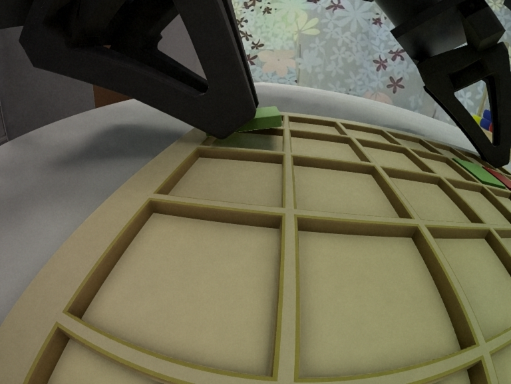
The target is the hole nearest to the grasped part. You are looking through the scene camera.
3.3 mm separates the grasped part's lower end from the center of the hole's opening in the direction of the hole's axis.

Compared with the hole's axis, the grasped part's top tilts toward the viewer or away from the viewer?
Away
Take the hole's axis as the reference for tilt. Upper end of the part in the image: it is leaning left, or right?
left
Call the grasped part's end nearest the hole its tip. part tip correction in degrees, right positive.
-10.1
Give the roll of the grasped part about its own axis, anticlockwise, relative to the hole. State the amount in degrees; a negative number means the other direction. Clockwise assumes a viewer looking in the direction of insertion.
+5.5
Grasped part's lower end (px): (245, 124)
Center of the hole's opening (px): (247, 135)
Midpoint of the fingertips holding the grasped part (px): (243, 120)
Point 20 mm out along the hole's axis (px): (249, 79)
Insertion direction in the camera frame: [-0.04, 0.85, 0.52]
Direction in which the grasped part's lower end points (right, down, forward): [0.13, 0.87, 0.47]
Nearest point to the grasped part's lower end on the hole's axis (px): (248, 126)
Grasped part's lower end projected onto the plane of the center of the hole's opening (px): (245, 132)
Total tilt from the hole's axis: 10.6 deg
